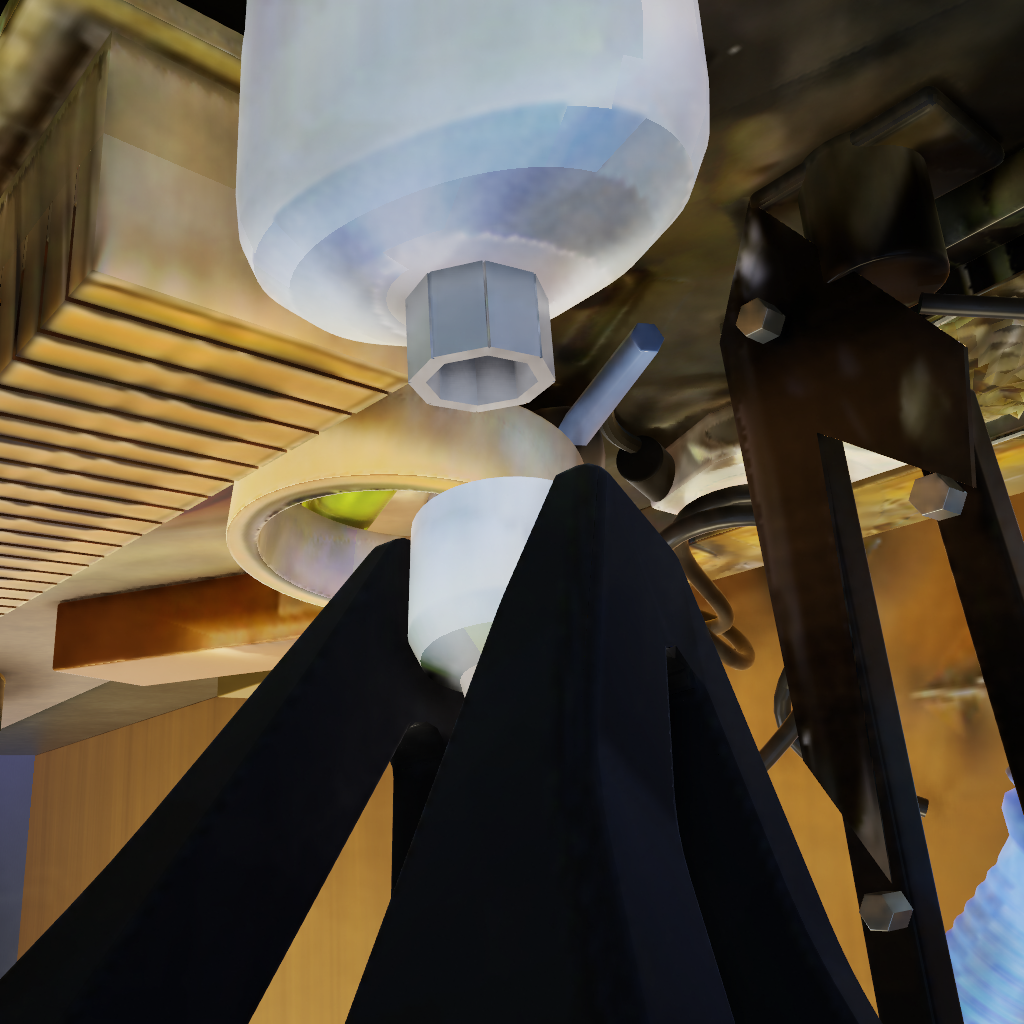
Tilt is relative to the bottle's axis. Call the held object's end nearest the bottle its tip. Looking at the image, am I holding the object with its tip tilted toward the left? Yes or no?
No
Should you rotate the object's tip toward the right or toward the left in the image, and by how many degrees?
Toward the left, 2°
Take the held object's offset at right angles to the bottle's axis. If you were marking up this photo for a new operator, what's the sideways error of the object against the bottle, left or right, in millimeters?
Right, 2 mm
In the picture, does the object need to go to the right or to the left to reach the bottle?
It needs to go to the left.
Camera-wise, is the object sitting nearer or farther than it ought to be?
farther
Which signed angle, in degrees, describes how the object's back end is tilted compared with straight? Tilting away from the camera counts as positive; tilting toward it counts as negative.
-15°
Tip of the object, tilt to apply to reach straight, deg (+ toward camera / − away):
15°
